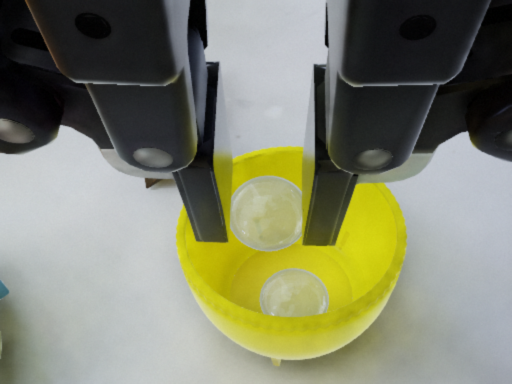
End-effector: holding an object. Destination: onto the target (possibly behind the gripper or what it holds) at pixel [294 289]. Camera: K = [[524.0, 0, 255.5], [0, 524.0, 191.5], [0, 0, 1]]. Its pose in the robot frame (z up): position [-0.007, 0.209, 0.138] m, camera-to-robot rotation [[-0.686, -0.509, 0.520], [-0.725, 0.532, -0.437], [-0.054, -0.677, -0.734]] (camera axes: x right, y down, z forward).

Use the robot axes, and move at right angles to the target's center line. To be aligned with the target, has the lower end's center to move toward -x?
Yes

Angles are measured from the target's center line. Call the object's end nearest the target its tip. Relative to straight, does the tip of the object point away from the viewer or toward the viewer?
away

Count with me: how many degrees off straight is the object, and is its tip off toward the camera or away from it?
3 degrees, away from the camera.

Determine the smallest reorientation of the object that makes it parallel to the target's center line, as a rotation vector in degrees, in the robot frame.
[1, 3, 0]

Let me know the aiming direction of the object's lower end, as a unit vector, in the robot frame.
[0.06, -0.02, -1.00]

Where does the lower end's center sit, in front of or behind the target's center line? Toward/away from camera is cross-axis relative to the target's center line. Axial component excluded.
In front

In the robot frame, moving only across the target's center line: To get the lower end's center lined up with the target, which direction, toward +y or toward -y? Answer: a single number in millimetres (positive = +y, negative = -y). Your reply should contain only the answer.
-5.6

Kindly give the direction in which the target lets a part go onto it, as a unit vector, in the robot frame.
[0.00, 0.00, -1.00]
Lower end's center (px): [268, 218]
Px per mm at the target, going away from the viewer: 3.1
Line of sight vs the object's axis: 37 degrees
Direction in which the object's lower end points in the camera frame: [0.03, 0.64, 0.77]
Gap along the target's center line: 33.8 mm
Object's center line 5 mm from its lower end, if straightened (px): [268, 204]
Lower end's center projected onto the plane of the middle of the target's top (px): [273, 295]
